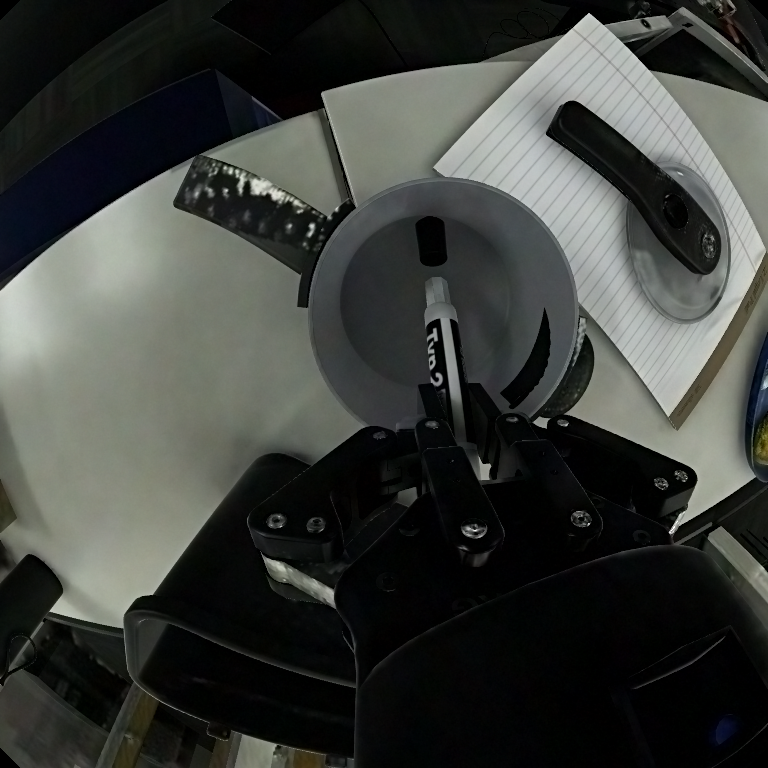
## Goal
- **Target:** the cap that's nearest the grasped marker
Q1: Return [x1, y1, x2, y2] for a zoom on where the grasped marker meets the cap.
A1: [360, 220, 480, 340]
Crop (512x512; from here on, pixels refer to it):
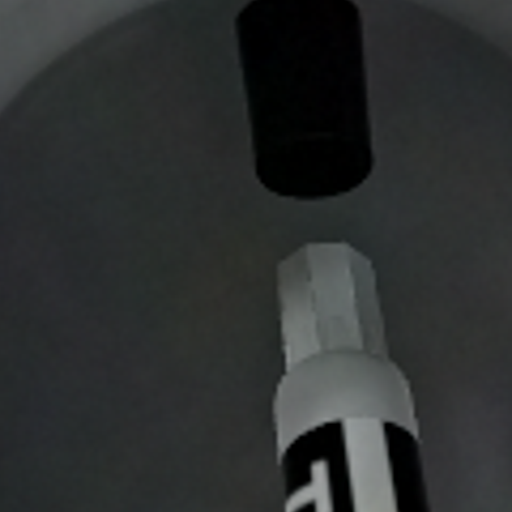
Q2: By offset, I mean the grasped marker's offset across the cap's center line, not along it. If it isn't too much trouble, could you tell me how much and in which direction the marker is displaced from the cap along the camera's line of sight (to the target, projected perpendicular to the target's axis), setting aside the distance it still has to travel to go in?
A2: 3.7 mm away from the camera
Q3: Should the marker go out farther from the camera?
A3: No
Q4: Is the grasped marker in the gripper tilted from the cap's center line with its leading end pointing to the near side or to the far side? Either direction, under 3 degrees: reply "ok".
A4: far side
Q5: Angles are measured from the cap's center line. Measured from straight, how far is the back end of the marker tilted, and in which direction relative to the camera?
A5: 13°, toward the camera
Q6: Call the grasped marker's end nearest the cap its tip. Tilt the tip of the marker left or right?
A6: Right
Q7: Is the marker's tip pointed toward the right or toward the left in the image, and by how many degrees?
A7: Toward the left, 2°
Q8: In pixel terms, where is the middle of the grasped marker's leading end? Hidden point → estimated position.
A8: [323, 275]
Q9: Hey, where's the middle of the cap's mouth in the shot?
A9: [314, 168]
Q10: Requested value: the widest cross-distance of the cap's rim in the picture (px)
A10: 99 px
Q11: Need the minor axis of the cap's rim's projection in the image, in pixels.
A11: 55 px
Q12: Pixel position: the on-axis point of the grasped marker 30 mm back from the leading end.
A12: [350, 458]
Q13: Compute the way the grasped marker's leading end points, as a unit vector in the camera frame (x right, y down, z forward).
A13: [-0.03, -0.88, 0.46]
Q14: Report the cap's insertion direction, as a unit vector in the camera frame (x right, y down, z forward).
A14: [-0.03, -0.97, 0.26]
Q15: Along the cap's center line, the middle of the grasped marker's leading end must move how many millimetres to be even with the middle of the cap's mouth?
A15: 14.6 mm
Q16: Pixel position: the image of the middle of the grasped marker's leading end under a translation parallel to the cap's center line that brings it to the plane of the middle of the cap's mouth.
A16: [313, 183]
